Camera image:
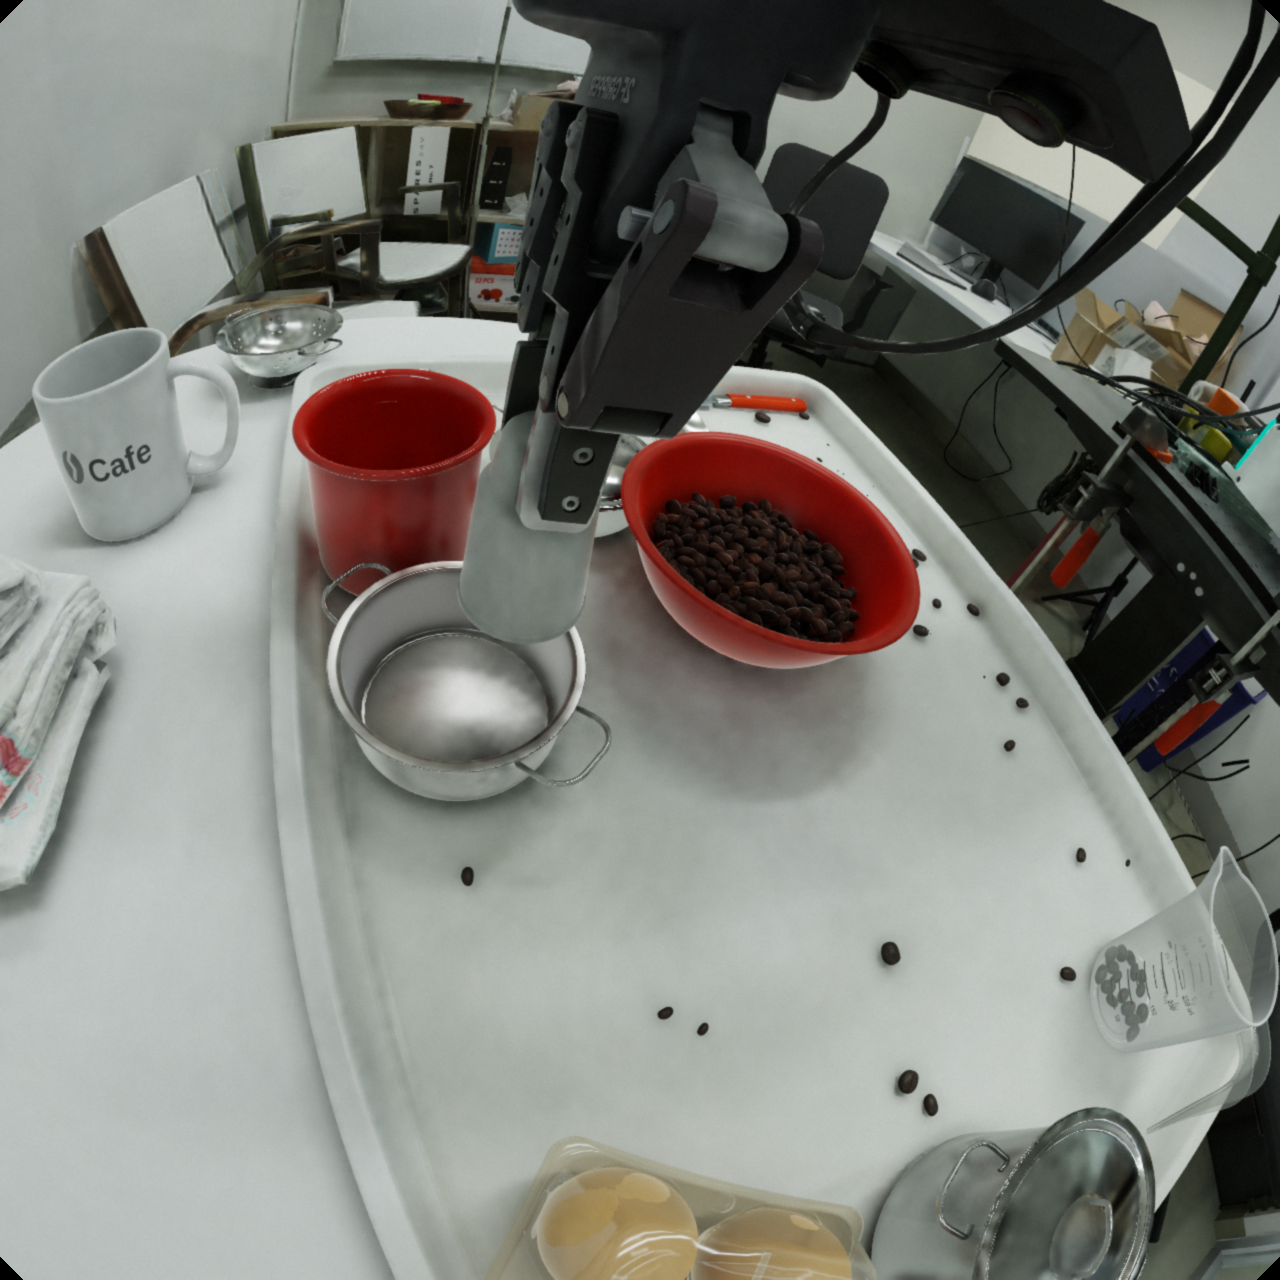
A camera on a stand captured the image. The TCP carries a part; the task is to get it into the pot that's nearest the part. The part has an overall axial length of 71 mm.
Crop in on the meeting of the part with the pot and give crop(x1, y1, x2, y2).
crop(230, 220, 880, 870)
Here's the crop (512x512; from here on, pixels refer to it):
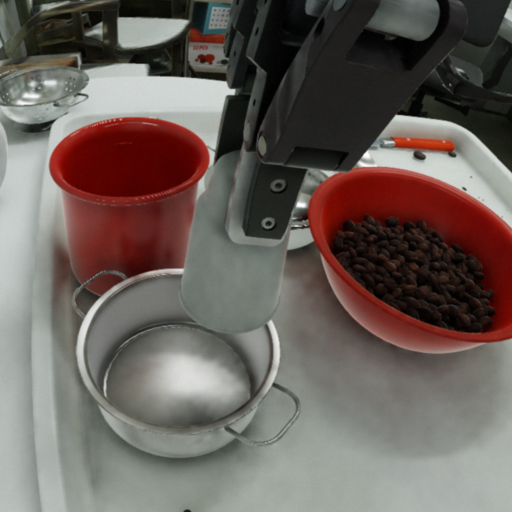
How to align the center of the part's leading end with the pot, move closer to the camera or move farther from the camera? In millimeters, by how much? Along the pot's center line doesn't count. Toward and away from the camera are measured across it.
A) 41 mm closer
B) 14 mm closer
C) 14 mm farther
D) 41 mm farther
B
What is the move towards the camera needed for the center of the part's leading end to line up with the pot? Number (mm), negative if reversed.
14
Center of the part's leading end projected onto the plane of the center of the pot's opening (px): (225, 321)
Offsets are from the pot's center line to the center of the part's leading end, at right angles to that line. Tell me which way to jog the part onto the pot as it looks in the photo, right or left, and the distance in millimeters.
Left, 22 millimeters
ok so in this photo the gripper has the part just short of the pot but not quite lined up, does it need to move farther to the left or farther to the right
farther to the left
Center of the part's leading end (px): (229, 294)
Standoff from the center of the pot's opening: 20 mm
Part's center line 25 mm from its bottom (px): (236, 255)
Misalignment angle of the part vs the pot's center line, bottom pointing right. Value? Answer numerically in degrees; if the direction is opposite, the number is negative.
-0.5
